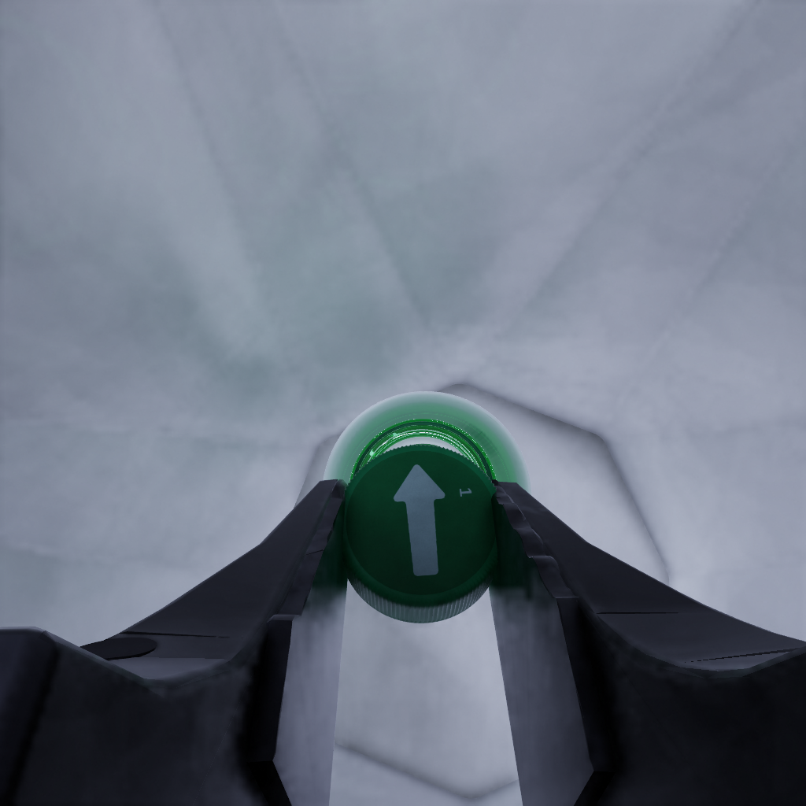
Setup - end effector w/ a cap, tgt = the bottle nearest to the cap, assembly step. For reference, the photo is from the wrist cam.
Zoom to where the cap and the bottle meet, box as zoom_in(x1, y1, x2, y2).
zoom_in(240, 360, 680, 800)
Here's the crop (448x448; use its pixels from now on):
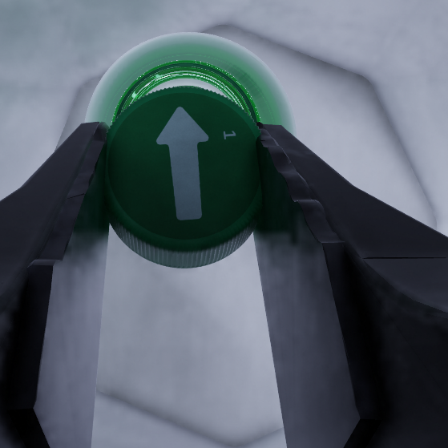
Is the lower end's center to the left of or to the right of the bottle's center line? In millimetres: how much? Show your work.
Lower end at (183, 185), bottle at (185, 133)
Gap along the axis ≈ 8.2 mm
Pushed straight on, it lands at (184, 183)
Its miss has a component of 1.4 px to the left
Scale that way ≈ 5.16 px/mm
Offset = 1.4 / 5.16 = 0.3 mm
So: Left, 0.3 mm
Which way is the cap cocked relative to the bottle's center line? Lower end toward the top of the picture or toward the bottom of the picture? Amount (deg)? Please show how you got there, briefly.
Lower end at (183, 185)
10 mm back along its center line: (184, 167)
If it were straight, that would be at (182, 188)
The difference has a component of 20.4 px toward the top of the picture
At about 5.94 px/mm, that's 20.4 / 5.94 = 3.4 mm
Its tail end leans asin(3.4 / 10) = 20° that way, so its lower end points toward the bottom of the picture
So: Down, 20°
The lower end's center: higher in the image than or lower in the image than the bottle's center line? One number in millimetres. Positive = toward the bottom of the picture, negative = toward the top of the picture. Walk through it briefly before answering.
Lower end at (183, 185), bottle at (185, 133)
Gap along the axis ≈ 8.2 mm
Pushed straight on, it lands at (184, 183)
Its miss has a component of 49.8 px toward the bottom of the picture
Scale that way ≈ 5.22 px/mm
Offset = 49.8 / 5.22 = 9.5 mm
So: 9.5
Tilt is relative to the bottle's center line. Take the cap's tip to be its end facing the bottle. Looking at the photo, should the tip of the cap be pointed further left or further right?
It should be pointed further right.
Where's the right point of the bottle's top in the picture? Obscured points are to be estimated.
(249, 133)
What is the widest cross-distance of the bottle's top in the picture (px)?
129 px
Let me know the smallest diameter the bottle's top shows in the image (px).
126 px
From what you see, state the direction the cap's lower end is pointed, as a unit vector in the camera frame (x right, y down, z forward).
[0.00, 0.47, 0.88]
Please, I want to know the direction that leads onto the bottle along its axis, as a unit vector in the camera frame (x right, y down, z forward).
[0.04, 0.13, 0.99]
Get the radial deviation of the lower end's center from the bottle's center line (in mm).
9.6 mm
